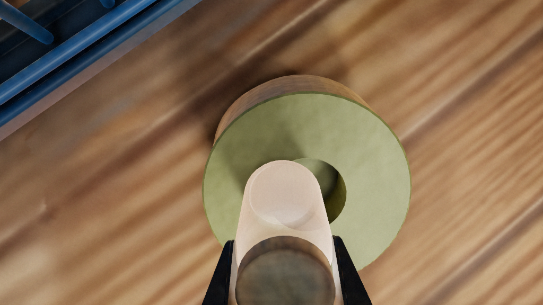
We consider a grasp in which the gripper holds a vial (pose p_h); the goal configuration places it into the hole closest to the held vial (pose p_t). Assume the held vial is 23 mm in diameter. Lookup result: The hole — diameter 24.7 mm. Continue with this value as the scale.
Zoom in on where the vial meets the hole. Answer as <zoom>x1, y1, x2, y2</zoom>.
<zoom>140, 75, 370, 305</zoom>
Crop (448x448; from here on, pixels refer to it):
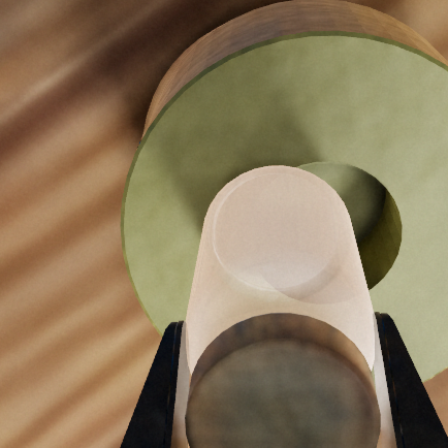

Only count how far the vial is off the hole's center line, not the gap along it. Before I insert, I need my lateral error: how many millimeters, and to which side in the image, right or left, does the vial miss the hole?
7 mm, left

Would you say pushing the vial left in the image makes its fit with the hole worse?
Yes

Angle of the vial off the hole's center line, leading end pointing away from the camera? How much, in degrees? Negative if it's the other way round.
1.1

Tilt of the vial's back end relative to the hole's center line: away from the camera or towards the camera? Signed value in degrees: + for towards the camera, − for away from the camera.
1.1

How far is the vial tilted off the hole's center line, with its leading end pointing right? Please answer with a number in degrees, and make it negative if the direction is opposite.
0.5

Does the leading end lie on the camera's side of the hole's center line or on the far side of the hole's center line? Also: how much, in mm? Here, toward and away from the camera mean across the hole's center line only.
camera's side, 3 mm

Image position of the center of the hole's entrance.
(324, 234)

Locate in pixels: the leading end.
(277, 232)

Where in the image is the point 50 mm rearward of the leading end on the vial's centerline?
(282, 419)

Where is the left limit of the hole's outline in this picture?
(247, 243)

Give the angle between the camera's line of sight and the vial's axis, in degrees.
22.2 degrees

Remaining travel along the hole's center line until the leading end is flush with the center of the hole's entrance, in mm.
3 mm

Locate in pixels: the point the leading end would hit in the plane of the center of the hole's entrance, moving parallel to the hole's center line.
(276, 225)

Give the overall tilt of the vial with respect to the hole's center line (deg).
1.2 degrees
